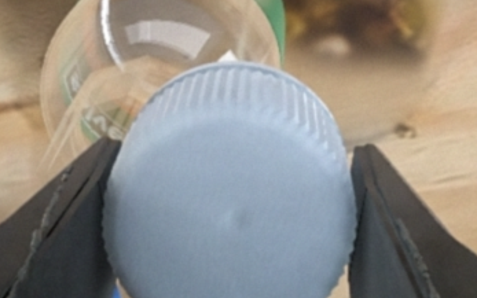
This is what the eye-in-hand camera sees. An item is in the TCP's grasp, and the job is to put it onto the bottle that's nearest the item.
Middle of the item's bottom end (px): x=234, y=169
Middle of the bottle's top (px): x=124, y=179
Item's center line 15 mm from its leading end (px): x=230, y=206
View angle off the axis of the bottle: 25 degrees
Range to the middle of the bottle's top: 16.4 cm
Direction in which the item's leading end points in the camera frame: [-0.01, -0.16, 0.99]
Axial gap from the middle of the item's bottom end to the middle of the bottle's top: 7 mm
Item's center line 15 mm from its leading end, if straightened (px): x=228, y=215
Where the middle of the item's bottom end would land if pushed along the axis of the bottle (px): x=237, y=151

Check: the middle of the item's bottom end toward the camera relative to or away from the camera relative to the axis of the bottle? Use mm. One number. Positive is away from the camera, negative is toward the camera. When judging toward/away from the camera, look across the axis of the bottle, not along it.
-9

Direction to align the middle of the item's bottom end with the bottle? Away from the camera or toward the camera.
Away

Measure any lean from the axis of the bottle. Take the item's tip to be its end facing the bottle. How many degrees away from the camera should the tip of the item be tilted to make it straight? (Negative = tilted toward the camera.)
-5°

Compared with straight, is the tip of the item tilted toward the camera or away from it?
The tip is tilted 5° away from the camera.

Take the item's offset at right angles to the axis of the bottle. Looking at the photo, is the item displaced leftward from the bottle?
No
